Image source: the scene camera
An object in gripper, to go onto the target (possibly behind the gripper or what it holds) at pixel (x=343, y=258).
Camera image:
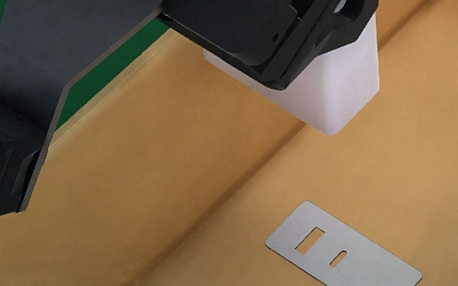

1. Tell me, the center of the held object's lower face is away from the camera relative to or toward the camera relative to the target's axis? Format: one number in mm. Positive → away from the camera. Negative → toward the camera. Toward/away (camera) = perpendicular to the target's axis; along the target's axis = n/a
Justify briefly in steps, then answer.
Bottom at (291, 71), target at (343, 258)
Gap along the axis ≈ 77.3 mm
Pushed straight on, it lands at (305, 215)
Its miss has a component of 47.0 px away from the camera
Scale that way ≈ 2.46 px/mm
Offset = 47.0 / 2.46 = 19.1 mm
=> 19.1

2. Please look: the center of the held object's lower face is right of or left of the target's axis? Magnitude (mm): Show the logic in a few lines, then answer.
Bottom at (291, 71), target at (343, 258)
Gap along the axis ≈ 77.3 mm
Pushed straight on, it lands at (305, 215)
Its miss has a component of 34.0 px left
Scale that way ≈ 3.0 px/mm
Offset = 34.0 / 3.0 = 11.3 mm
=> left, 11.3 mm

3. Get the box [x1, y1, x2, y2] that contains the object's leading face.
[200, 7, 383, 139]

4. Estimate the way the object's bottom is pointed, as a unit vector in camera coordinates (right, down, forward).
[0.05, 0.64, 0.77]

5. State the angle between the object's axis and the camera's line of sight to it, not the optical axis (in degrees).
38°

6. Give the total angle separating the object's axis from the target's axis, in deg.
0°
